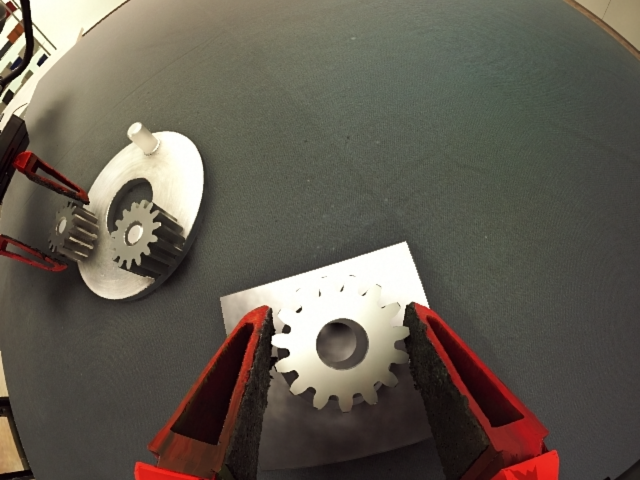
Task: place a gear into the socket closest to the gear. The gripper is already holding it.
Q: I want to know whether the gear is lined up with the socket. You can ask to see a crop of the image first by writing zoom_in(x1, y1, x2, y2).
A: zoom_in(260, 240, 470, 450)
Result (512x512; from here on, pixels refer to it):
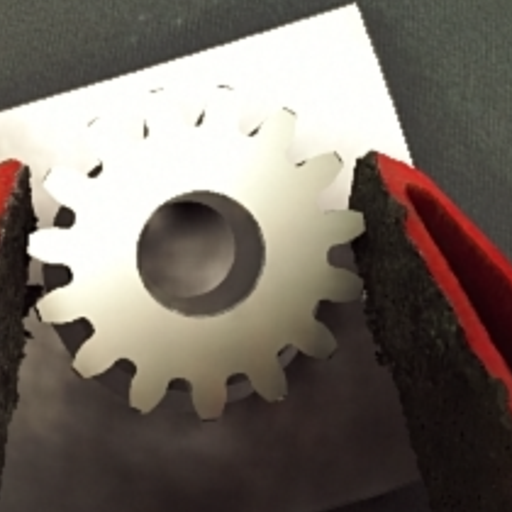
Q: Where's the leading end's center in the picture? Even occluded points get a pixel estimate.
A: (186, 248)
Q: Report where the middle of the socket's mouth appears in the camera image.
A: (178, 275)
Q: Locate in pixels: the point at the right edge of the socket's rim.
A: (322, 271)
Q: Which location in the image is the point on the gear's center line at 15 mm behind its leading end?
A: (194, 251)
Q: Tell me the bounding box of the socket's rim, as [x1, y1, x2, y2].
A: [42, 137, 319, 409]
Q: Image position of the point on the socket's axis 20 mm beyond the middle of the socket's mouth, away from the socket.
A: (160, 282)
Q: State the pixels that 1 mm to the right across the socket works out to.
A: 6.1
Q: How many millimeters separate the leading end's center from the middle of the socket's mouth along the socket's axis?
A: Unclear when looking along the axis: probably 0 to 8 mm. A side view would settle it.
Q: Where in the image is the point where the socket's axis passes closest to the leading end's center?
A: (174, 277)
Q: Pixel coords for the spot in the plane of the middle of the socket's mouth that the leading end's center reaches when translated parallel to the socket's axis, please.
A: (190, 248)
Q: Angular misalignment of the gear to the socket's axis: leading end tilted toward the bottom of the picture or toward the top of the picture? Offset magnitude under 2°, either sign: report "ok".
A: ok
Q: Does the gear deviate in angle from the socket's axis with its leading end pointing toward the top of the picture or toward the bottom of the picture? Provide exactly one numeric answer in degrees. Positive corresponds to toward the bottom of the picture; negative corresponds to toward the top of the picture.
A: -1
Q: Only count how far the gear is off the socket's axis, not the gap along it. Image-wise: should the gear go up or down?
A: Down
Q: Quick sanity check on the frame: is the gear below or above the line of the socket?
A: Above
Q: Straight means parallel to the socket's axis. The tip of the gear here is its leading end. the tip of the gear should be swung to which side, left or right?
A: right
